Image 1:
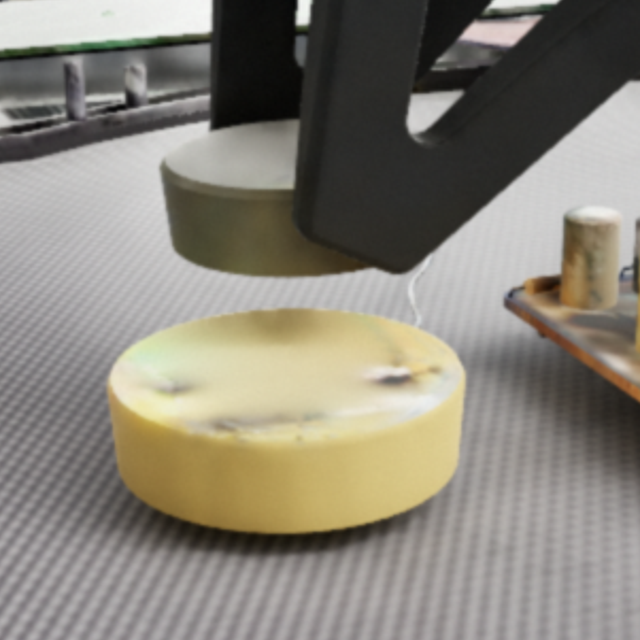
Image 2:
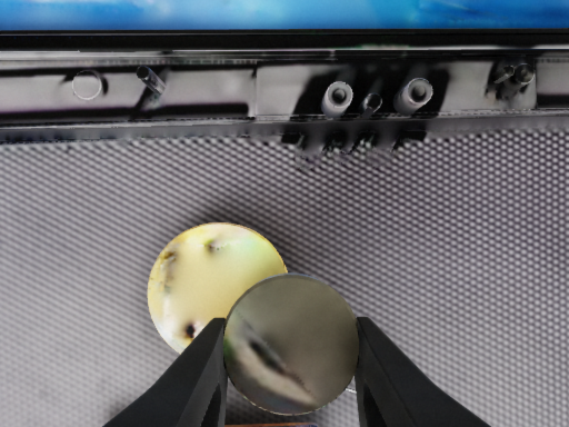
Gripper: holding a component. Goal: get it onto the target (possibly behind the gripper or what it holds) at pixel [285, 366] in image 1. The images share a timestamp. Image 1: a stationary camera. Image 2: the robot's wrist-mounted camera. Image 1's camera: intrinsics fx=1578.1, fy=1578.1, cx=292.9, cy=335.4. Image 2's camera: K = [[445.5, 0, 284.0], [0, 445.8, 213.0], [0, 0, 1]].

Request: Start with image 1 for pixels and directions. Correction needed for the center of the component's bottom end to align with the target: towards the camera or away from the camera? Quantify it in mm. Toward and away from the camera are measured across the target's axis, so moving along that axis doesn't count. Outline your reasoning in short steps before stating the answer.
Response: Image 1: leading end at [300, 234], target at [285, 366]
Image 2: leading end at [290, 334], target at [218, 294]
Let g be the gap along the axis, d the offset away from image 1's camera, and s the offset to the right in image 1
s ≈ 2.1 mm
In image 1 it looks 15.8 mm out along the axis: 0.93 g + 0.38 d = 15.8
In image 2 it looks 20.5 mm across the axis (right is positive): 0.96 d + 0.29 s = 20.5
Solving: g = 8.5 mm, d = 20.7 mm
Final answer: 20.7 mm towards
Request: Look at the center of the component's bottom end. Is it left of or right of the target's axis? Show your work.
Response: Leading end at [300, 234], target at [285, 366]
Gap along the axis ≈ 8.6 mm
Pushed straight on, it lands at [302, 301]
Its miss has a component of 17.8 px right
Scale that way ≈ 8.63 px/mm
Offset = 17.8 / 8.63 = 2.1 mm
Final answer: Right
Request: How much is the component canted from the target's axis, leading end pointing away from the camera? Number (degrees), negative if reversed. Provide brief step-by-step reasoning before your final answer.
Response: If it were straight, the component would be seen about 73° from end-on
It's seen about 72° from end-on
Its rear end leans 73 - 72 = 1° towards the camera, so its leading end points away from the camera
Final answer: +1
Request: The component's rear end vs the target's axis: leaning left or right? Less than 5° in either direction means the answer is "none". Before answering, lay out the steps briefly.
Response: Leading end at [300, 234]
10 mm back along its center line: [297, 153]
If it were straight, that would be at [299, 153]
The difference has a component of 1.7 px left
At about 8.5 px/mm, that's 1.7 / 8.5 = 0.2 mm
Its rear end leans asin(0.2 / 10) = 1° that way, so its leading end points right
Final answer: none
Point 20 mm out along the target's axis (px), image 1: [281, 190]
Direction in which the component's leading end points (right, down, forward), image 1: [0.04, 0.93, 0.37]
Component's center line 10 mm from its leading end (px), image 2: [291, 346]
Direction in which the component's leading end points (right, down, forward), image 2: [0.00, 0.00, 1.00]
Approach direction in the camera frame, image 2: [-0.01, -0.03, 1.00]
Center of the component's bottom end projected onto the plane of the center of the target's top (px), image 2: [289, 324]
